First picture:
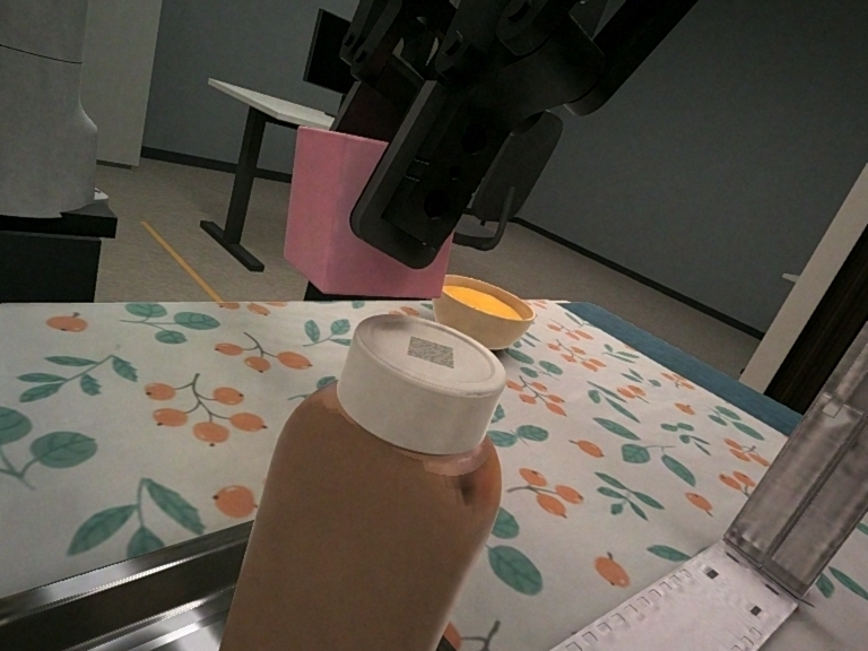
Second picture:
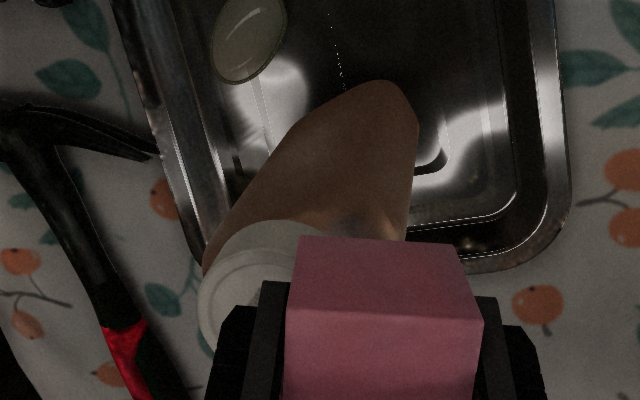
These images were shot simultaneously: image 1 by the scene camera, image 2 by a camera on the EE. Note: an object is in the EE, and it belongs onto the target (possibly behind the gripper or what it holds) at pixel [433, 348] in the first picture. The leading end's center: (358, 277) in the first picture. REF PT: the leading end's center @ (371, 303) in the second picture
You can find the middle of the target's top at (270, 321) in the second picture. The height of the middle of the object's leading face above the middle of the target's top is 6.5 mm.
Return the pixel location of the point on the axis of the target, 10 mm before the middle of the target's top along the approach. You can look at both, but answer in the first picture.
(446, 313)

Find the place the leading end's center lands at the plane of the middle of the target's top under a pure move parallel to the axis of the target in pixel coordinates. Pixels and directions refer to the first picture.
(352, 299)

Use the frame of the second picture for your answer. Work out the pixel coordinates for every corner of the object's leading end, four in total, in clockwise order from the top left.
(299, 233), (454, 242), (439, 368), (294, 360)

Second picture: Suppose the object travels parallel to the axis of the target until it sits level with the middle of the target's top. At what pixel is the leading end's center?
(374, 289)

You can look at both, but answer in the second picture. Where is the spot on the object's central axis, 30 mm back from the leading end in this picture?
(377, 375)

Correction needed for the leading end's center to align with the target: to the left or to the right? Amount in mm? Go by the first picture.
Right, 25 mm

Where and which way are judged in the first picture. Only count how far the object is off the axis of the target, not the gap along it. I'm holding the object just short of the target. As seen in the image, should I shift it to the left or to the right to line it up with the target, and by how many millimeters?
To the right, 25 mm

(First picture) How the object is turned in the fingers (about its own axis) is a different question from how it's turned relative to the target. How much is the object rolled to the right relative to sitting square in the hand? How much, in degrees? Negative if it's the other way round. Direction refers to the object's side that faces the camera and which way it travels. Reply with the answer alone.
1

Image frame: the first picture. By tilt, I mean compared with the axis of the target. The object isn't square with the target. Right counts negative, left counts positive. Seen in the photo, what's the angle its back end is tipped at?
8°

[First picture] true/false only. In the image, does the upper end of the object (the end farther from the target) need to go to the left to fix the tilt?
false

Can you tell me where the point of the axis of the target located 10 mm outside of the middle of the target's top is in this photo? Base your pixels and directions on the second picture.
(260, 343)

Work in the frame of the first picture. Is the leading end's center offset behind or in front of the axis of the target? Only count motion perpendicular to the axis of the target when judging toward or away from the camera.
Behind

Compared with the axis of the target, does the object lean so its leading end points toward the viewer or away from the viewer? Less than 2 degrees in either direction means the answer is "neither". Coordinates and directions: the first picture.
Toward

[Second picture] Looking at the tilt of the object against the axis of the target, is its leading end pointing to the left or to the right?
Left

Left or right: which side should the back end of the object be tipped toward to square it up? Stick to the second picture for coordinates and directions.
Left

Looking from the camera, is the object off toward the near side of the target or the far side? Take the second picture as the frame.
Near side

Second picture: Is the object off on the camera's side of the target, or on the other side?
the camera's side
